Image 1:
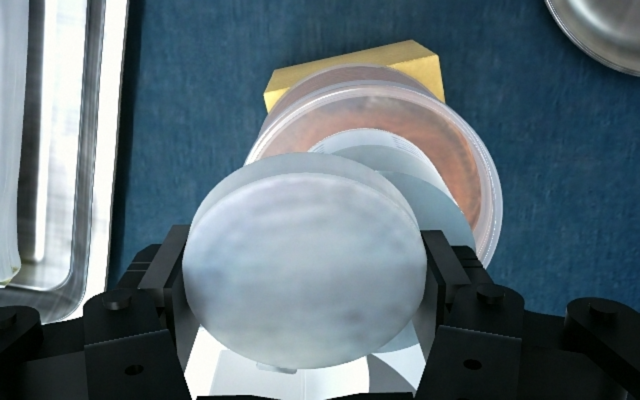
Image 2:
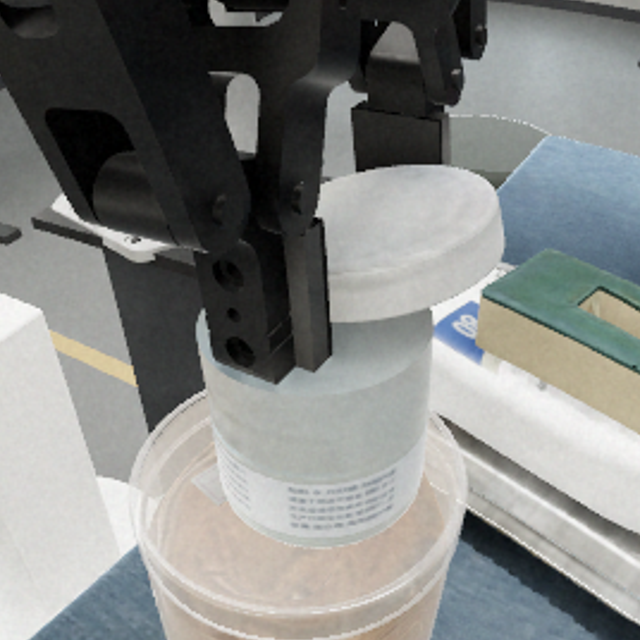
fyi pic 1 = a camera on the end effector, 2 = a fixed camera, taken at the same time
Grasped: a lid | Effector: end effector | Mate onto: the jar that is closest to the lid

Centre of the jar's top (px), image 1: (375, 267)
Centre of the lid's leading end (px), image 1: (305, 254)
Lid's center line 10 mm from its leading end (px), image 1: (305, 282)
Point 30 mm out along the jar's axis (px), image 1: (390, 334)
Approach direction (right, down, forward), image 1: [-0.01, -0.33, 0.94]
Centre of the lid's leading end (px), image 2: (381, 257)
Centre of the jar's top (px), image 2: (314, 316)
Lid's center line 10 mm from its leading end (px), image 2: (370, 212)
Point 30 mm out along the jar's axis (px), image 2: (302, 177)
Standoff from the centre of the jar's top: 0.70 cm
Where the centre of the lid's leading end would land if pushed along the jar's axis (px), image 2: (381, 286)
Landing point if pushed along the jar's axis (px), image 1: (305, 242)

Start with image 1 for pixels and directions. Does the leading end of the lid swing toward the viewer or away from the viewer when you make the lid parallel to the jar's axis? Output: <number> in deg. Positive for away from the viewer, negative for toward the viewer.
12

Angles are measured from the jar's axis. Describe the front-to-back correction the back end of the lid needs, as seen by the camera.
Leaning toward the camera

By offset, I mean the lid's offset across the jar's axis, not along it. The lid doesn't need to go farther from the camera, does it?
Yes, it does.

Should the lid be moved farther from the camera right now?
Yes

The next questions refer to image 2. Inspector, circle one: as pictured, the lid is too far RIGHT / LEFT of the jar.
Right

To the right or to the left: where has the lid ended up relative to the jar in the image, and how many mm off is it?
To the right, 14.2 mm
